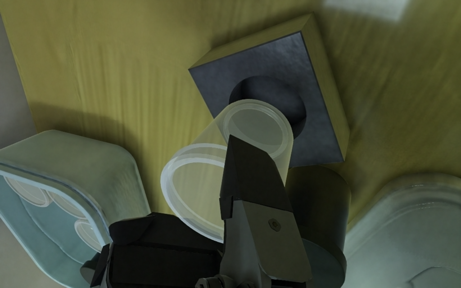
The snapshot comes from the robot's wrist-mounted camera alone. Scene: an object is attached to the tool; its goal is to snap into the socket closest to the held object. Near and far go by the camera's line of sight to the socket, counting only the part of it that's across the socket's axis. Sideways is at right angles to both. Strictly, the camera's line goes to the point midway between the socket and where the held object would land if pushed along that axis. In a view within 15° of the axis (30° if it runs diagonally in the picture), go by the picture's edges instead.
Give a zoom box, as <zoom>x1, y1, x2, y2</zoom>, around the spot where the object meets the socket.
<zoom>160, 40, 370, 250</zoom>
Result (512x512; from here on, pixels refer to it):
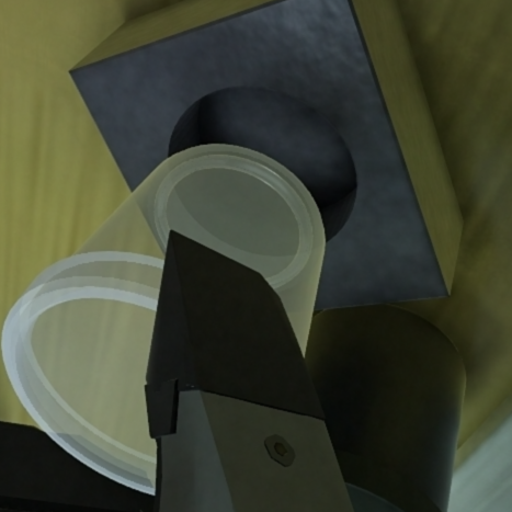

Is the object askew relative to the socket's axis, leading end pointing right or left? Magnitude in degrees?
left, 2°

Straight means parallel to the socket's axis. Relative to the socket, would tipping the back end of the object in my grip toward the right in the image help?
No

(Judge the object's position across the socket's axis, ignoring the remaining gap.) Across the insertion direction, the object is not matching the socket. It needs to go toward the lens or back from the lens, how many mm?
Toward the lens, 2.3 mm.

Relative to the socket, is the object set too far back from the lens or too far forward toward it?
Too far back from the lens, 2.3 mm.

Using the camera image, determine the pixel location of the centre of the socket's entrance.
[258, 176]

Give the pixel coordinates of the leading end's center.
[233, 222]

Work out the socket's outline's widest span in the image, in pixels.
196 px

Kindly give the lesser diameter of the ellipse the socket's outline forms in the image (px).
161 px

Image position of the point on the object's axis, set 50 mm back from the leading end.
[154, 373]

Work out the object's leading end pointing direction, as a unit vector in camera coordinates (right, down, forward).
[0.35, -0.60, 0.72]

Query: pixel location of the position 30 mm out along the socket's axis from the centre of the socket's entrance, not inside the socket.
[218, 246]

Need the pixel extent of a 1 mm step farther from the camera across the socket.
3.3

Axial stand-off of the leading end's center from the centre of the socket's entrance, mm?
17.6 mm

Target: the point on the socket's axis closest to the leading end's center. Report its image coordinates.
[235, 215]

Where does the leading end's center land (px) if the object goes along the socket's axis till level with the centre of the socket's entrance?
[255, 183]
